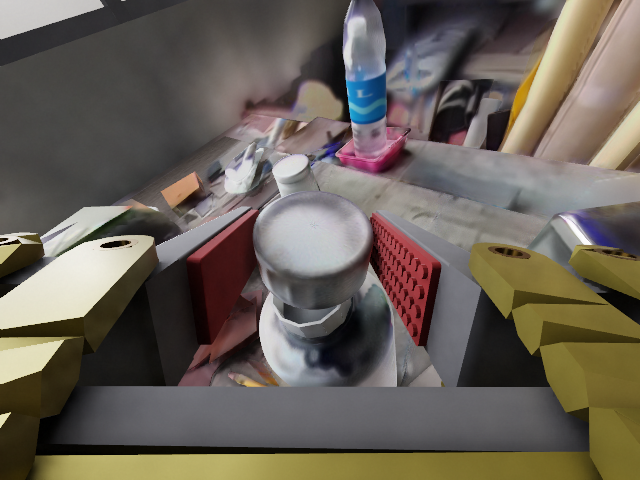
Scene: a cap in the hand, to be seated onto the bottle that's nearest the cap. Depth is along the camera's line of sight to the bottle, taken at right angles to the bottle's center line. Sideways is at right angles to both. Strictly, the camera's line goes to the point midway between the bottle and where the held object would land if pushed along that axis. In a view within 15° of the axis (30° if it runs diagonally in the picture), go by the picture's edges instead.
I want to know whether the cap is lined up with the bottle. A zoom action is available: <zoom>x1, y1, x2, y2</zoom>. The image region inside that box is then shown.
<zoom>200, 220, 420, 440</zoom>
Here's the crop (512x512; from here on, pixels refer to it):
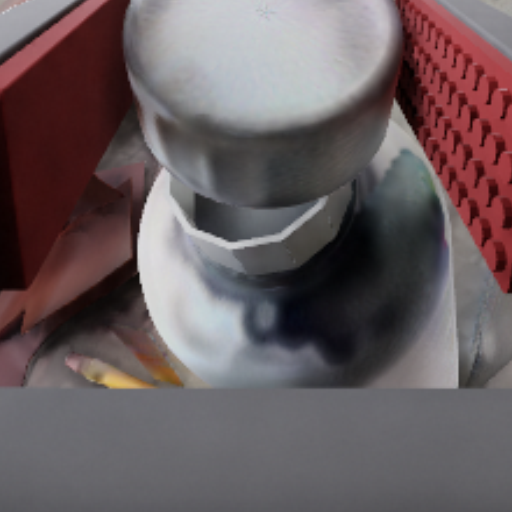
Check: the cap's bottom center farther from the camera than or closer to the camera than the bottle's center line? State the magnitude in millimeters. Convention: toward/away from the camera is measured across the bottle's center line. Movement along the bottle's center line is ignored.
4 mm closer
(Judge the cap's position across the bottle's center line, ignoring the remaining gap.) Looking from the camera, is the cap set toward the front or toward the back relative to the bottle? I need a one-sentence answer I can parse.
It is set toward the front.
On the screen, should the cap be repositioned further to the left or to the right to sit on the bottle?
It should be repositioned further to the left.
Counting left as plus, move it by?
9 mm
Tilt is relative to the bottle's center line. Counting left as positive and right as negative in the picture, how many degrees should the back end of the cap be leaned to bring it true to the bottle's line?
14°
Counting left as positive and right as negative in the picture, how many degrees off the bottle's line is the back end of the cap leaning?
-14°
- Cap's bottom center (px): [265, 93]
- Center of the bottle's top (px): [249, 157]
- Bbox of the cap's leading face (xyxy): [138, 5, 389, 210]
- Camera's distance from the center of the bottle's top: 13.2 cm
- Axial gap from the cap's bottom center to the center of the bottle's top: 24 mm
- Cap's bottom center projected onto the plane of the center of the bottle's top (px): [290, 153]
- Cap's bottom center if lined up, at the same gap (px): [218, 98]
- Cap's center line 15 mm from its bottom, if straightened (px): [244, 44]
